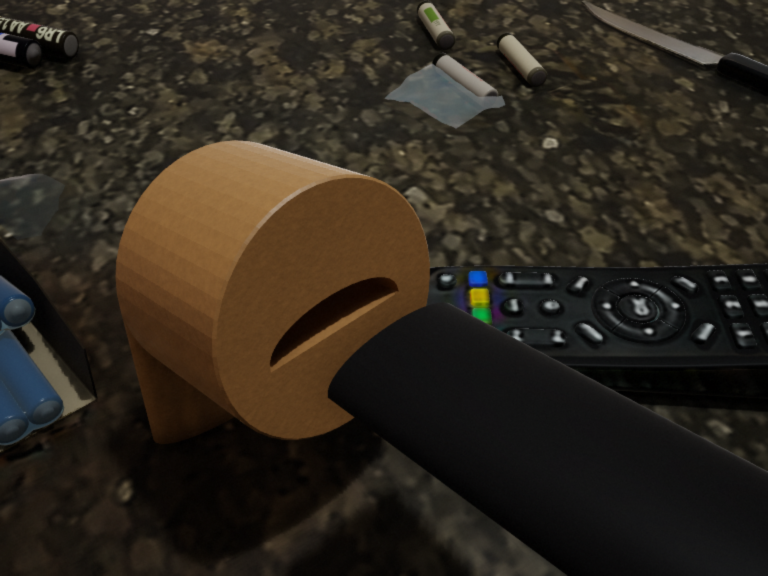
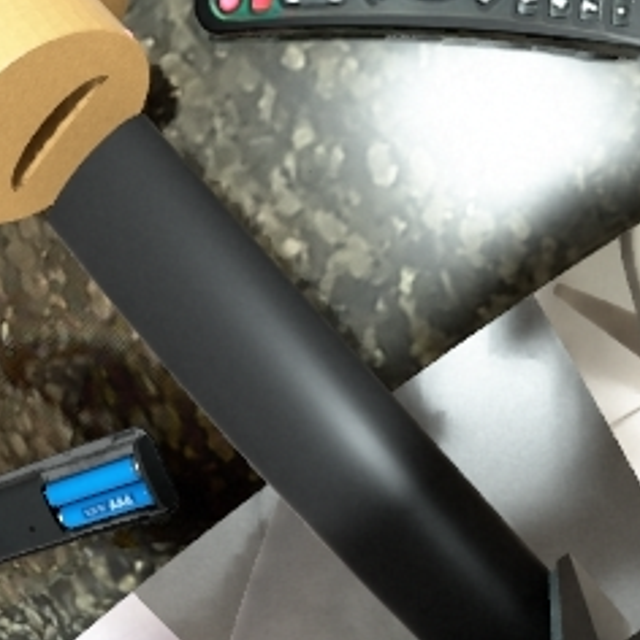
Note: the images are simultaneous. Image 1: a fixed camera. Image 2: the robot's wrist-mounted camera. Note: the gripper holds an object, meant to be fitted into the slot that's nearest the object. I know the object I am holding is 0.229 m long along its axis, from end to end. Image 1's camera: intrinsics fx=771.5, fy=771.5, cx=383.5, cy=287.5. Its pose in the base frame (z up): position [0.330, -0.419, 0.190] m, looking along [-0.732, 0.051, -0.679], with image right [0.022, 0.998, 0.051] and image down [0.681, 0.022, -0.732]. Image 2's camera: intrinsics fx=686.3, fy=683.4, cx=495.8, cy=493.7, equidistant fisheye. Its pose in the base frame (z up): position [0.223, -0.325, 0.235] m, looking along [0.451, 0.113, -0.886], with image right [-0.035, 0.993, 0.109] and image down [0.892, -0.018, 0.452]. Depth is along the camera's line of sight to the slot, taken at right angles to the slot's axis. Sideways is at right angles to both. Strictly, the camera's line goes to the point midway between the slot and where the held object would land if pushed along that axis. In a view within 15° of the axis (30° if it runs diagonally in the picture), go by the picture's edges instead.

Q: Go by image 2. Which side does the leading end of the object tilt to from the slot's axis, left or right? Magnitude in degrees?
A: 0.5° left

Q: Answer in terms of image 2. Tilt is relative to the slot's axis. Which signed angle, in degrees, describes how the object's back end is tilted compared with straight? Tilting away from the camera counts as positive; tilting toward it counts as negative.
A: +4.3°

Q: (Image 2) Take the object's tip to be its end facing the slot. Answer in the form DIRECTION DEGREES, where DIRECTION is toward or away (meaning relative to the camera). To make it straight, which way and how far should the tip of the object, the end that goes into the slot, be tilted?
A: away 4.3

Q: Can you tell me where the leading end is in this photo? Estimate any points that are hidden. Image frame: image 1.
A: [393, 338]

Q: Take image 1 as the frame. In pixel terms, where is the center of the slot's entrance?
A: [335, 312]

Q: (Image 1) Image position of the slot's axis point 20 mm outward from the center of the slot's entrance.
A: [394, 342]

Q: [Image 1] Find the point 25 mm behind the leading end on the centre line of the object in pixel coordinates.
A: [480, 389]

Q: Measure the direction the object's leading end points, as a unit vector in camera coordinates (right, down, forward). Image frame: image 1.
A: [-0.68, -0.37, 0.64]

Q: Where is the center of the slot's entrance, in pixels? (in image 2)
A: [49, 132]

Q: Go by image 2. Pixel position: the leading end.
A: [86, 168]

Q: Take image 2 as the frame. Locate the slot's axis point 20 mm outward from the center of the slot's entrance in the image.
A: [85, 177]

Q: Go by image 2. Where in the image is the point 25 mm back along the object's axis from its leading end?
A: [140, 234]

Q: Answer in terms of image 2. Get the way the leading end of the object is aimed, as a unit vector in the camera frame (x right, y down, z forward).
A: [-0.64, -0.73, -0.23]

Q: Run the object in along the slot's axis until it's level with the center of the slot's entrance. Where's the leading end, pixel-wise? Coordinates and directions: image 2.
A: [54, 127]

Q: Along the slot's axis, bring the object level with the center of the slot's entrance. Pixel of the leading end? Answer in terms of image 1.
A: [340, 311]
